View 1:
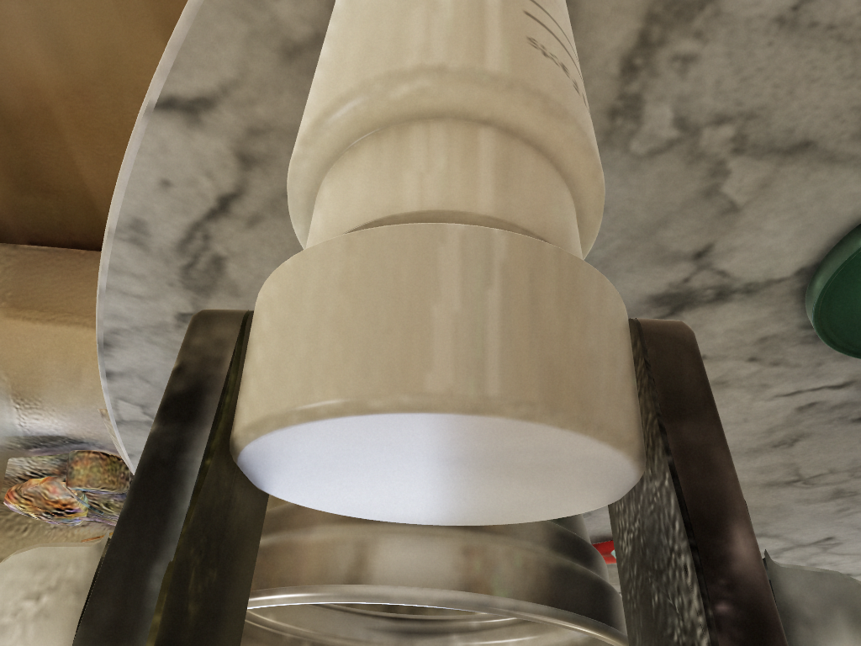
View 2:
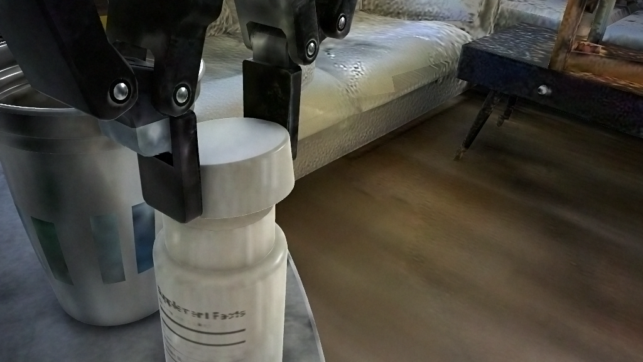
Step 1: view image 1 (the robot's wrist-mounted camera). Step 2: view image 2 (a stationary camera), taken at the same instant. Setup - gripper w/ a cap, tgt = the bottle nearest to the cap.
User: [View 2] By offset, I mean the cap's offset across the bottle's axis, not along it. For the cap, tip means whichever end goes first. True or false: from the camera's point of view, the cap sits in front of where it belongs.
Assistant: True
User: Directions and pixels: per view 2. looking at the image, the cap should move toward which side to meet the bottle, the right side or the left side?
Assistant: the left side
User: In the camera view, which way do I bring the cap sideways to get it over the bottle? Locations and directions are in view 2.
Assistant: To the left
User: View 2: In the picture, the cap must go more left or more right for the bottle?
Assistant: More left
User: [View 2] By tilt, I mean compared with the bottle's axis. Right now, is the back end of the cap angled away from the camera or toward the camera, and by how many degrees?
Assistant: Away from the camera, 7 degrees
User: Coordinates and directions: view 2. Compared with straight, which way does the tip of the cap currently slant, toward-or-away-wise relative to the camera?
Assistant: Toward the camera
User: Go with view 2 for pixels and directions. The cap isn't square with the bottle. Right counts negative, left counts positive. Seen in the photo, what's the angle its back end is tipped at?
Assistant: 7°
